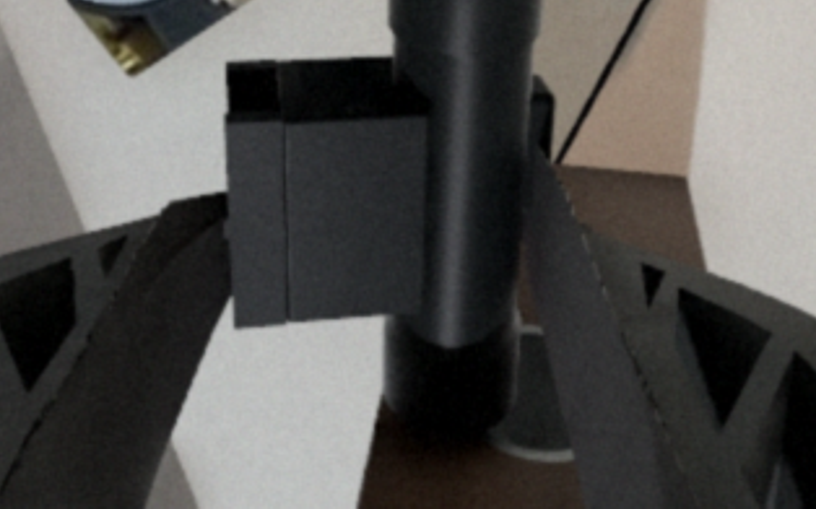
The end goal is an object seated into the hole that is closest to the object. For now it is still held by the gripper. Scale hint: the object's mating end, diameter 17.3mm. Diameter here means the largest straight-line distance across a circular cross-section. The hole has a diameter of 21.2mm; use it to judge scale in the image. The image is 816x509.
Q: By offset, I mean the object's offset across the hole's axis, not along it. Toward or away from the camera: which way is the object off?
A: Toward the camera
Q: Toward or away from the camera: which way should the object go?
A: Away from the camera
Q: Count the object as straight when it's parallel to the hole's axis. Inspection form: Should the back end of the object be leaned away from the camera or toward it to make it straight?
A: The back end should be leaned 1.9° toward the camera.
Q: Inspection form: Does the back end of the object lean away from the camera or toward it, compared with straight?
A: The back end leans 1.9° away from the camera.
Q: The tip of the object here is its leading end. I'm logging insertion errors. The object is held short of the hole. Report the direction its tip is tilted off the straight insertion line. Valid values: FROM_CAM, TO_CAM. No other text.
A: TO_CAM
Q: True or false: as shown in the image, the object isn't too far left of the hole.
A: False
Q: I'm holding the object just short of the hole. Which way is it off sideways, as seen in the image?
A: Left.
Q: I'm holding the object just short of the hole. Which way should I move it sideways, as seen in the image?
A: Right.
